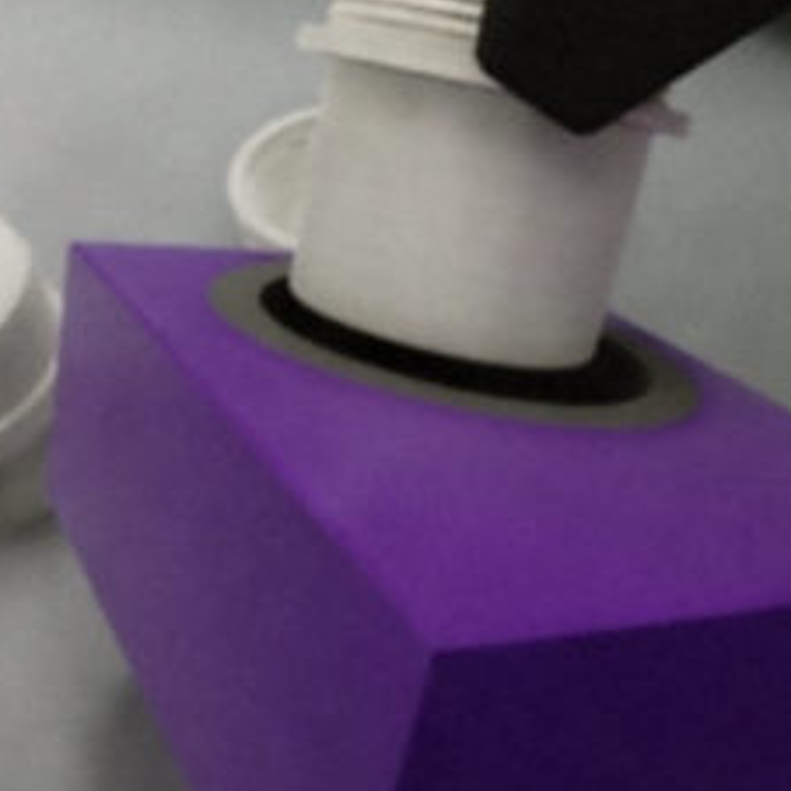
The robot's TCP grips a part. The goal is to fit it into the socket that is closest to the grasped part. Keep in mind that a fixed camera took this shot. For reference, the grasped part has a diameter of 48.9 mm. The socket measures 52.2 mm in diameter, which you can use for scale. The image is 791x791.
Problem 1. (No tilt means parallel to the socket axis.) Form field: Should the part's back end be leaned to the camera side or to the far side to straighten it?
The back end should be leaned 2° to the camera side.

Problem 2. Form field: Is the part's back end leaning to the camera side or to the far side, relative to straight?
The back end leans 2° to the far side.

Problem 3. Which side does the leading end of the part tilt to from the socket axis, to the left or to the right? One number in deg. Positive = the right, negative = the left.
-1

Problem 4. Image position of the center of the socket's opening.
(458, 328)

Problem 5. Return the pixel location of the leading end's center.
(441, 317)

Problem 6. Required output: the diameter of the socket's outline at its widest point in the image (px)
404 px

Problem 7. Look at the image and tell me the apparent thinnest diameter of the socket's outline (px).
101 px

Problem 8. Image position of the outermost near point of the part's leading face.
(432, 354)

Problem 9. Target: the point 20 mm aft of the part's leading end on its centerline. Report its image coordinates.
(475, 166)

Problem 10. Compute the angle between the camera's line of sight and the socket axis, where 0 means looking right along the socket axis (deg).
76 degrees

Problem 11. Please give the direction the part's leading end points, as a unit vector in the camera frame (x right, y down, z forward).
[-0.17, 0.89, 0.41]

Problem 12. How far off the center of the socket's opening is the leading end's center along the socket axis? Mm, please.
1 mm

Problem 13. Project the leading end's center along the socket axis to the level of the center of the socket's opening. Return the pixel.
(439, 326)
